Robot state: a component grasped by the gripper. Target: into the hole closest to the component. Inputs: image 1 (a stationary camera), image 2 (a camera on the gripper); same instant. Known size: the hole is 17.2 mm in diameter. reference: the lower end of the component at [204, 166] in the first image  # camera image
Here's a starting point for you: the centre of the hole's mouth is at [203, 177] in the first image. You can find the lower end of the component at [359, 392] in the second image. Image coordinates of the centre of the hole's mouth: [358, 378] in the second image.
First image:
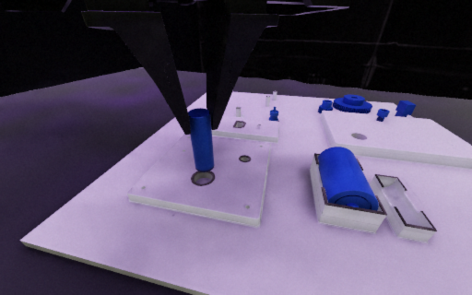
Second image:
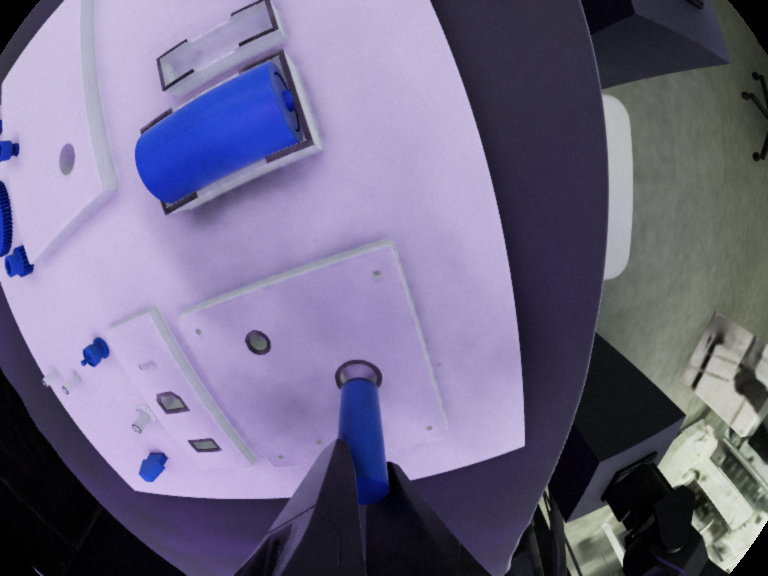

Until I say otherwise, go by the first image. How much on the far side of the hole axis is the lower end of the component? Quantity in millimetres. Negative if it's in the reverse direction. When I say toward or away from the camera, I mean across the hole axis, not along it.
-3.9

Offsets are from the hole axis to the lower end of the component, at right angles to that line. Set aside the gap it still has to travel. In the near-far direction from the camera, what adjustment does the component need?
Move it farther from the camera.

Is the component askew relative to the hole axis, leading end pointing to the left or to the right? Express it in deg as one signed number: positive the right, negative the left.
1

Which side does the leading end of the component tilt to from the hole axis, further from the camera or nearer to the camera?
further

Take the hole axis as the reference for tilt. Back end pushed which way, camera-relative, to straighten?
Away from the camera.

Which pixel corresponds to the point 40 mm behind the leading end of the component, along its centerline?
[199, 124]

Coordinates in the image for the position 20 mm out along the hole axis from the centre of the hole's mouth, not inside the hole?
[200, 159]

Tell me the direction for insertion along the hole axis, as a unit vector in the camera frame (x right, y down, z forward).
[0.00, 0.85, 0.53]

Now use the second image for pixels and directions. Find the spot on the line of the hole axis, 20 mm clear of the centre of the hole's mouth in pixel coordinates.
[357, 407]

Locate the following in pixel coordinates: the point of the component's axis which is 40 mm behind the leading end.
[361, 467]

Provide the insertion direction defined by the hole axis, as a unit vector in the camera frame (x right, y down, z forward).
[-0.03, -0.35, 0.94]

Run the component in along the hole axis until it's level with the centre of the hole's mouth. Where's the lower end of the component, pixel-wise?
[360, 370]

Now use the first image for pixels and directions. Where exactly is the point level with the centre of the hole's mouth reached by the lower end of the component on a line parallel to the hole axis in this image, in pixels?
[206, 179]

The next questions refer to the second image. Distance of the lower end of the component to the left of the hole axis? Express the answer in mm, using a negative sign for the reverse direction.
-0.7
